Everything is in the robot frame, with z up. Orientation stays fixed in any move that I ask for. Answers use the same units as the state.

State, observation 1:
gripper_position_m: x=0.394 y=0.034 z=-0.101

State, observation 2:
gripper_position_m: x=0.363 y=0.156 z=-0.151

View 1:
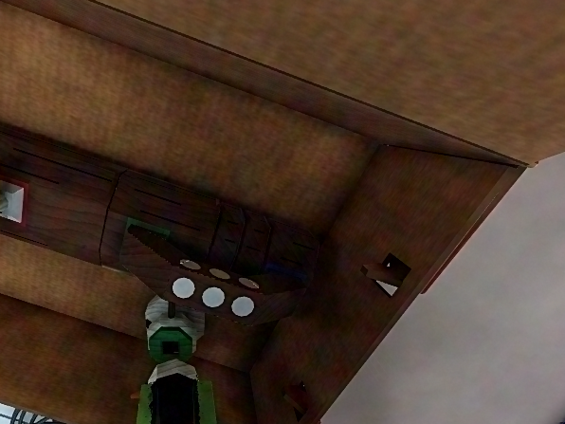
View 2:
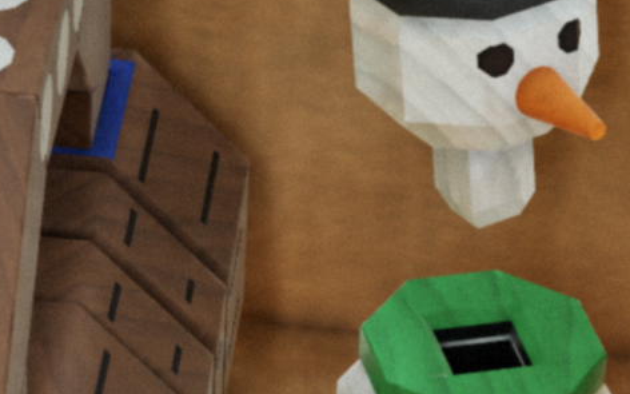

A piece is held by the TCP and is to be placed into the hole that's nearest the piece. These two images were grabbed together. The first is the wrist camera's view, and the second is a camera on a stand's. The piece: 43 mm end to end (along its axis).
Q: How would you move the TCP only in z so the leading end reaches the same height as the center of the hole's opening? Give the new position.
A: x=0.363 y=0.156 z=-0.166
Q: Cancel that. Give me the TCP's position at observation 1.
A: x=0.394 y=0.034 z=-0.101
